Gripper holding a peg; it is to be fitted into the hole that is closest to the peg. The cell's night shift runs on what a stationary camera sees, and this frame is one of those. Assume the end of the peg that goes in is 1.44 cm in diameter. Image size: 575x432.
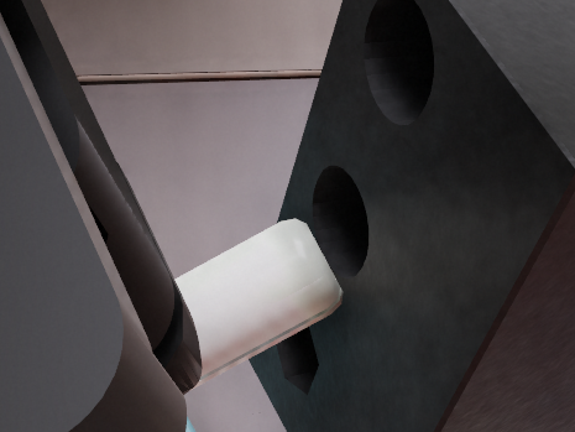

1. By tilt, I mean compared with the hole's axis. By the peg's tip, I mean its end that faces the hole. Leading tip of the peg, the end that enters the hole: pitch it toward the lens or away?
Away
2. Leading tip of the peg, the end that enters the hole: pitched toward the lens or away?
Toward the lens
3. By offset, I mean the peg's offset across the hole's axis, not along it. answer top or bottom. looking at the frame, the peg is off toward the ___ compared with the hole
bottom
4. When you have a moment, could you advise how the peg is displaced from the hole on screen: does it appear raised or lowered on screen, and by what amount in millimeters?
Lowered, 5 mm
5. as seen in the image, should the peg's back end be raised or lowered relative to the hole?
it should be raised.
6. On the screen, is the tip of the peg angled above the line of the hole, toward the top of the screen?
Yes
